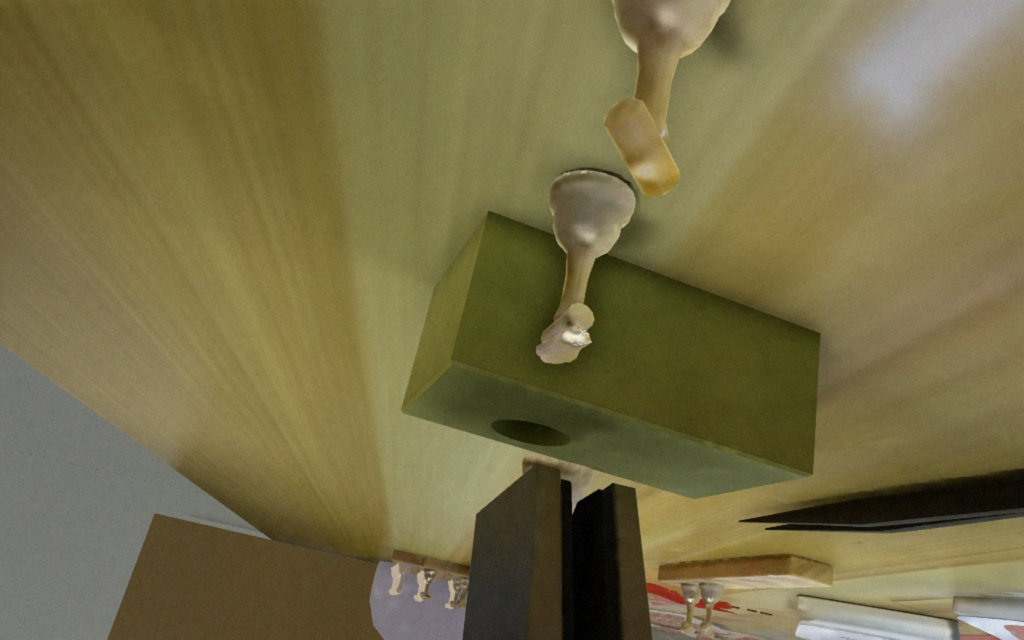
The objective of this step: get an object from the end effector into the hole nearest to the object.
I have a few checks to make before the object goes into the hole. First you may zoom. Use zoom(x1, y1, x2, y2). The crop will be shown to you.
zoom(470, 310, 720, 560)
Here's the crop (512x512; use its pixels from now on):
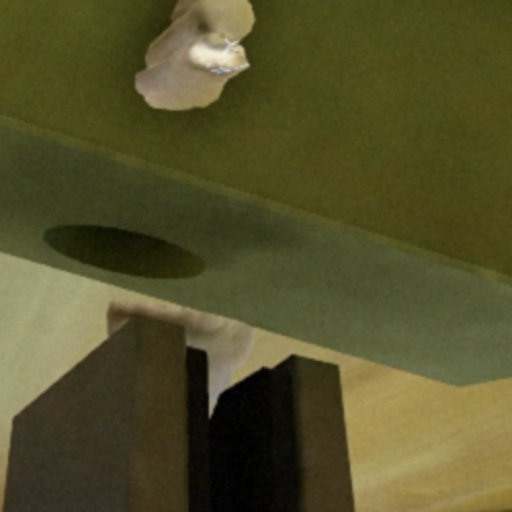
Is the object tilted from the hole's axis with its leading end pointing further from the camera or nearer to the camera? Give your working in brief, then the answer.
If it were straight, the object would be seen about 77° from end-on
It's seen about 84° from end-on
Its tail end leans 84 - 77 = 7° further from the camera, so its leading end points nearer to the camera
Answer: Nearer
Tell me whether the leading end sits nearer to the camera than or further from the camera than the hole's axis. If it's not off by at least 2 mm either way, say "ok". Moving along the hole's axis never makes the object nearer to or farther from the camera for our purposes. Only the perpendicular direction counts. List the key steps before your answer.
Leading end at (181, 316), hole at (123, 252)
Gap along the axis ≈ 5.0 mm
Pushed straight in, it lands at (192, 257)
Its miss has a component of 9.0 px nearer to the camera
Scale that way ≈ 3.19 px/mm
Offset = 9.0 / 3.19 = 2.8 mm
Answer: Nearer
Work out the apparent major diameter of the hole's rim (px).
165
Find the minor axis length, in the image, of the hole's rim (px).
44
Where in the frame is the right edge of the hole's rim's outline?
(206, 269)
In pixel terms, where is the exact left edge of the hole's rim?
(42, 236)
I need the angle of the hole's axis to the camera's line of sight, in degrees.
75
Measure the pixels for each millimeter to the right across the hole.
11.9
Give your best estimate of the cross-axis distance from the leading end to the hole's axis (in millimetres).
6.3
